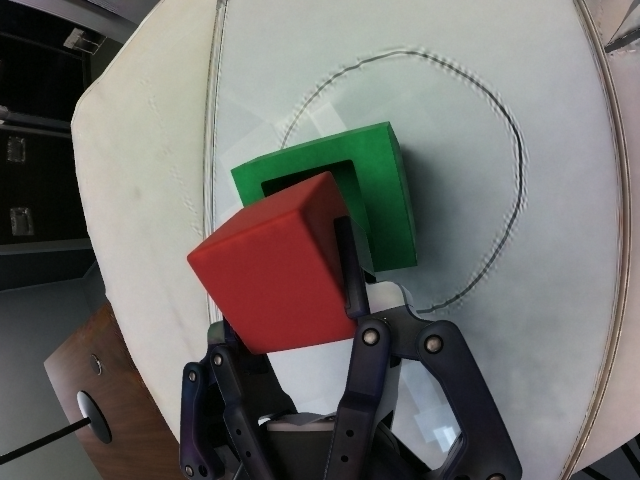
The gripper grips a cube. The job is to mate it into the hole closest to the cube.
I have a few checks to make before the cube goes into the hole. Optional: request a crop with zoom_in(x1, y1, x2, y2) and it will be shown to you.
zoom_in(220, 100, 450, 330)
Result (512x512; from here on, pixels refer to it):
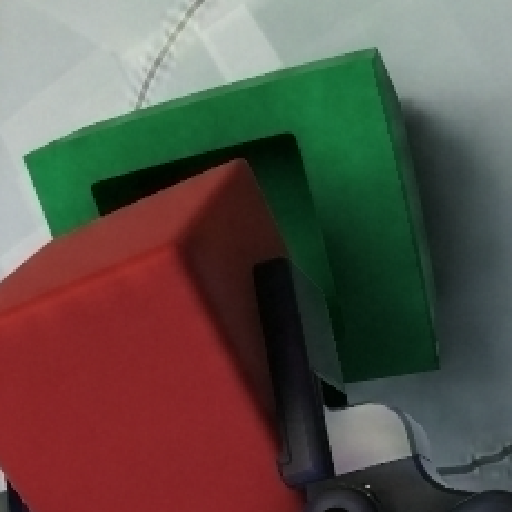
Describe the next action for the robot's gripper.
Twist the cube 9 degrees clockwise, as seen from its tail end. Shift the cube 1.1 mm right and 2.2 mm up in the image. Then guide it straight in.
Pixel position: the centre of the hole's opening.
(218, 260)
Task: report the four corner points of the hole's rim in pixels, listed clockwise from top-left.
(88, 184), (294, 130), (347, 339), (156, 369)
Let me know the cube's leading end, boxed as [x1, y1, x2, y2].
[46, 153, 342, 422]
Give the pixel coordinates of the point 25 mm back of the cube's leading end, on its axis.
(157, 361)
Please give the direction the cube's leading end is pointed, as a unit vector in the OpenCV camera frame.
[0.21, -0.44, 0.87]
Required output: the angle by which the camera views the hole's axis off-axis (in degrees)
26
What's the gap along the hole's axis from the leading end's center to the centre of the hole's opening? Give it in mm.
19.9 mm
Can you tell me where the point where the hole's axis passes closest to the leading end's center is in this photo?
(196, 294)
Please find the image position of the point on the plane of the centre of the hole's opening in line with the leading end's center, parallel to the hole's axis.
(213, 268)
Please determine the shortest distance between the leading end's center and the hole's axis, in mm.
2.4
